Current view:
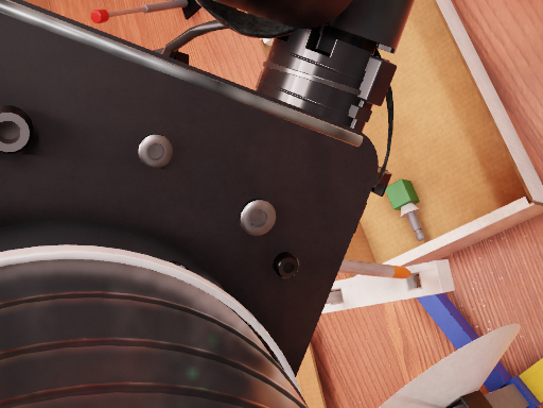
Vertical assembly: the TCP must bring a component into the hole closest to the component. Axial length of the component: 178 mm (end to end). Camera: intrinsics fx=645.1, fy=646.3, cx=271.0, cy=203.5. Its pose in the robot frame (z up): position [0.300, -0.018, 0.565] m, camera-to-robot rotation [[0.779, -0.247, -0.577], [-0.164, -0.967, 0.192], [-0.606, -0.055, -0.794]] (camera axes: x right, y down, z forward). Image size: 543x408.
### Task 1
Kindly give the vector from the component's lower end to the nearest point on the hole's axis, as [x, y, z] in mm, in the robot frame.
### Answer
[-0.9, -3.6, 0.0]
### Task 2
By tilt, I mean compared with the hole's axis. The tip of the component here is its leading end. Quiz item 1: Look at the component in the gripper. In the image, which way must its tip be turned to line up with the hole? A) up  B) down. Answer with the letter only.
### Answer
A
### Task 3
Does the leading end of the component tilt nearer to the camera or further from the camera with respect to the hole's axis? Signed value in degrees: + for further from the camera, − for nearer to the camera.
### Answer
-7.9
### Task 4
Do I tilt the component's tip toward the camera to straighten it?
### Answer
No.
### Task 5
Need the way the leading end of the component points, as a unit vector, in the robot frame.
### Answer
[0.13, -0.12, -0.99]
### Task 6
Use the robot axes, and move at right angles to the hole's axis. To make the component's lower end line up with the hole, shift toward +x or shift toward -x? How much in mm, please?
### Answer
-x, 0.9 mm
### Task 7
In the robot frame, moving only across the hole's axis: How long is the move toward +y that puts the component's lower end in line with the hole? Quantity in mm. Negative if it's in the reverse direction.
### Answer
-3.6
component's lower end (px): x=408, y=273
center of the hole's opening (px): x=413, y=281
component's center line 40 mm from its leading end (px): x=349, y=266
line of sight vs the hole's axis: 25.1 degrees
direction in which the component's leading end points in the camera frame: [0.71, 0.14, 0.69]
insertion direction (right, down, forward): [0.61, 0.06, 0.79]
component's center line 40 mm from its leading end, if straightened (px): x=362, y=276
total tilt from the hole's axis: 9.9 degrees
